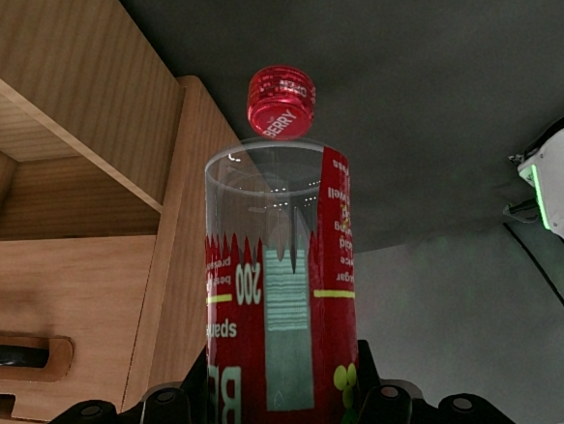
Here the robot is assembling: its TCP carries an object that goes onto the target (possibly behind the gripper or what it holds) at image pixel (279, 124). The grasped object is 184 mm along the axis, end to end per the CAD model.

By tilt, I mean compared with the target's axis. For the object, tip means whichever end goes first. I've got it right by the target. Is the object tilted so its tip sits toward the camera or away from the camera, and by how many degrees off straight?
Tip toward the camera, 9°
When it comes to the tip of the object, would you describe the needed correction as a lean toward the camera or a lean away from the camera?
Away
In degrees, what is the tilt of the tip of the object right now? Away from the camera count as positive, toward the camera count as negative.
-9°
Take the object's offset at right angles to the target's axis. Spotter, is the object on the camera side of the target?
Yes
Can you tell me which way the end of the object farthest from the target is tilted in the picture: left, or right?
Right
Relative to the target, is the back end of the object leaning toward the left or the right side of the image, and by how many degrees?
Toward the right side, 6 degrees
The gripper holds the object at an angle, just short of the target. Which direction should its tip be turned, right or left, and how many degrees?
Right, 6 degrees
